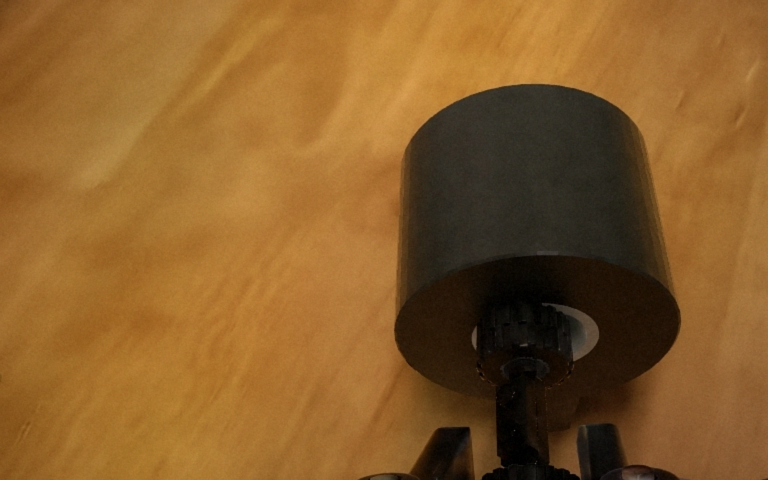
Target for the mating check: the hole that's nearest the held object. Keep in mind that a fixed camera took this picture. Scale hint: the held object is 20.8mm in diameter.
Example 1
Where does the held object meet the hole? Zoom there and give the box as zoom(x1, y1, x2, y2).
zoom(400, 190, 690, 480)
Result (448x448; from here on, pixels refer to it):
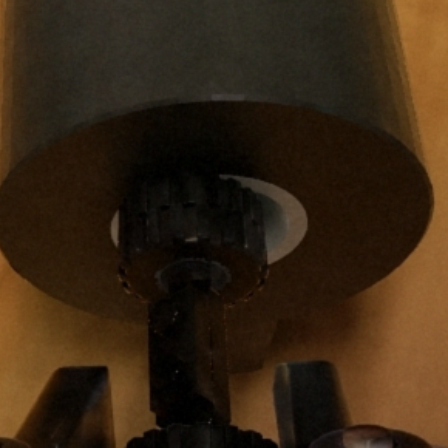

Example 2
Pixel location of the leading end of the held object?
[189, 209]

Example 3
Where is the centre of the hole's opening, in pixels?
[208, 228]

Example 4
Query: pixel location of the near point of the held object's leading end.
[186, 168]

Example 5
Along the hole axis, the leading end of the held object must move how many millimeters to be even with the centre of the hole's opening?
1.9 mm

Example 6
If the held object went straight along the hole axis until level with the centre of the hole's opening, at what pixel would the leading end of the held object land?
[189, 199]

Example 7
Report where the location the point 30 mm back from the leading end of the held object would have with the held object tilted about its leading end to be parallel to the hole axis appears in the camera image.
[203, 403]

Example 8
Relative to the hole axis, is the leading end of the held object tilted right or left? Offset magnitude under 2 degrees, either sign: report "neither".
neither

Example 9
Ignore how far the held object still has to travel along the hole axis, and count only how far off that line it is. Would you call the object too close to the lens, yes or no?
Yes

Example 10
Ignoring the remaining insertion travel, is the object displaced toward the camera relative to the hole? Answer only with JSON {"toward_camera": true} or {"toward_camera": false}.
{"toward_camera": true}
